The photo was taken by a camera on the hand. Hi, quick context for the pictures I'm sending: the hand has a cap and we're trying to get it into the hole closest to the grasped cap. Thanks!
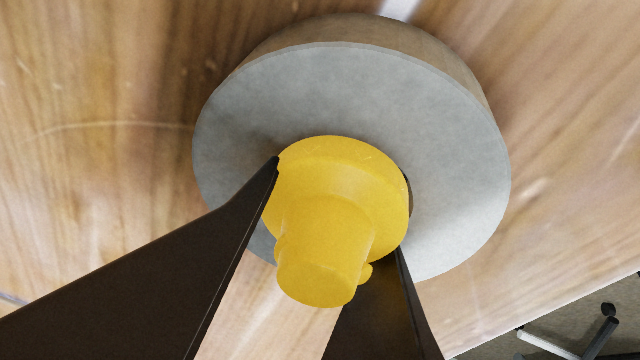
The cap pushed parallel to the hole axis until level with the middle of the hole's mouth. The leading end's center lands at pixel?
(337, 190)

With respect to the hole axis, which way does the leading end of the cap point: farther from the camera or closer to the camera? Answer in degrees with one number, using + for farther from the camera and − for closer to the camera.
0.0

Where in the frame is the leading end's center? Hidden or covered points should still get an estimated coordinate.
(336, 194)

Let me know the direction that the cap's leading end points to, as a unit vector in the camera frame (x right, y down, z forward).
[0.19, -0.63, 0.75]

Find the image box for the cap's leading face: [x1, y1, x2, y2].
[269, 135, 408, 241]

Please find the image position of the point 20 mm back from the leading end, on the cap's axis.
(323, 249)

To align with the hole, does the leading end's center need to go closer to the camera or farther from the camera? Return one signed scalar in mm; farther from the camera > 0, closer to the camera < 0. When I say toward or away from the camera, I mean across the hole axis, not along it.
4

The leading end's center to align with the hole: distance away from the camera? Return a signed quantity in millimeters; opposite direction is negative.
4

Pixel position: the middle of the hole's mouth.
(338, 200)

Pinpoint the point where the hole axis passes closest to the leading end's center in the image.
(337, 204)

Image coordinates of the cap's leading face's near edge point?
(348, 136)
